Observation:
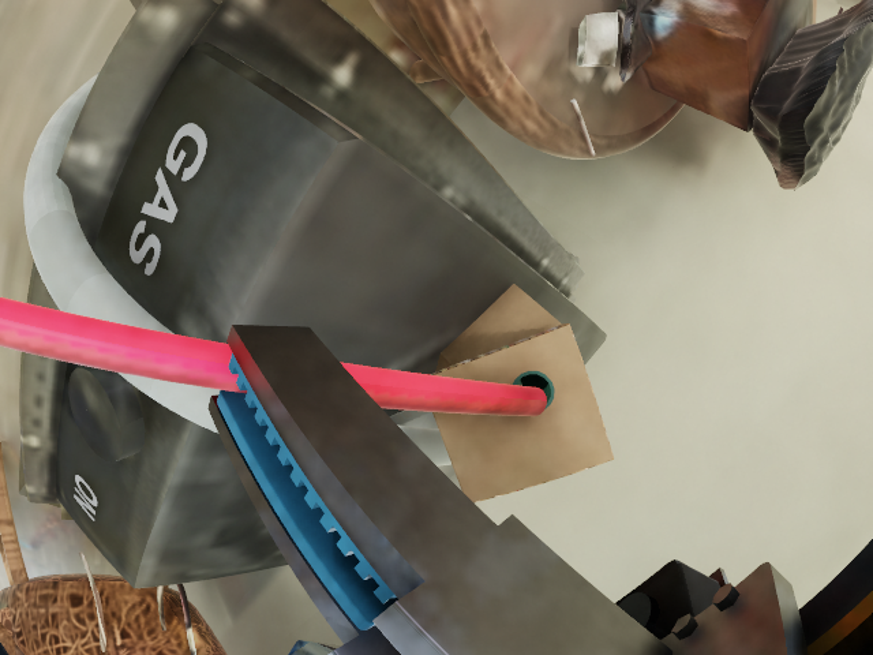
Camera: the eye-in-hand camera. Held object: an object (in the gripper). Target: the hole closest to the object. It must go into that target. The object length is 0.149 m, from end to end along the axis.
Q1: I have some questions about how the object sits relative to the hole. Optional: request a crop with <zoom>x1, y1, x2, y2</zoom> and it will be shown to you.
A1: <zoom>460, 340, 610, 490</zoom>
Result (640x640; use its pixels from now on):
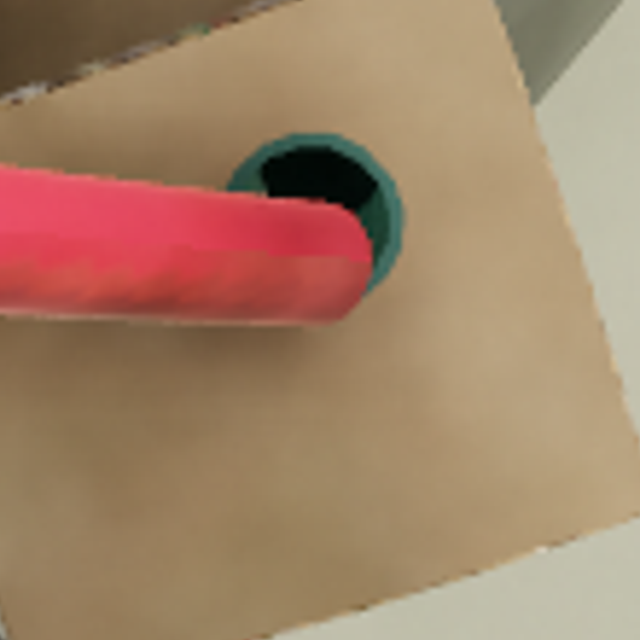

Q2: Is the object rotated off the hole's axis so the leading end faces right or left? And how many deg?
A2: Right, 33 deg

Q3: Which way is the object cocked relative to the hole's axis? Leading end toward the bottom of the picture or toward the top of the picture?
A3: Down

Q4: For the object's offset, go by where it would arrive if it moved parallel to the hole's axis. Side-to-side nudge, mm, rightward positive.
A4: -0.7 mm

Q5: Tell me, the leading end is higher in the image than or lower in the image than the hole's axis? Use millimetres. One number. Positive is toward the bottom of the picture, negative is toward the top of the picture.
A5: 2.6

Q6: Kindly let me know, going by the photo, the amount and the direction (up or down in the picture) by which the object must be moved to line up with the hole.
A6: Up, 2.6 mm

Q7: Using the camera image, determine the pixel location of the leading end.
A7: [318, 264]

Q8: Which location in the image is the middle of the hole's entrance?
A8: [311, 223]

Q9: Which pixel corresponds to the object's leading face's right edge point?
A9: [372, 264]

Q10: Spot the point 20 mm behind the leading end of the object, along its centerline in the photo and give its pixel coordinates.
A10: [161, 252]

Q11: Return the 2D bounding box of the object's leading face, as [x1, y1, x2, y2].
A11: [267, 202, 372, 326]

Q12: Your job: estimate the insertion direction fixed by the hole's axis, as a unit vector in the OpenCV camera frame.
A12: [0.26, 0.00, 0.97]

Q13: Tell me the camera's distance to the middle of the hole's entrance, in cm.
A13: 14.1 cm

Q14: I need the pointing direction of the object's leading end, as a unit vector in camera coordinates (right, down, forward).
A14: [0.74, 0.18, 0.65]

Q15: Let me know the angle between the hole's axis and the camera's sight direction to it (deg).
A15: 9 deg

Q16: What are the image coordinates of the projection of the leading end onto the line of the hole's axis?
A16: [310, 231]

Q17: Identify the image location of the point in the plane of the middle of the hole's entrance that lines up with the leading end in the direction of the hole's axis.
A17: [319, 255]
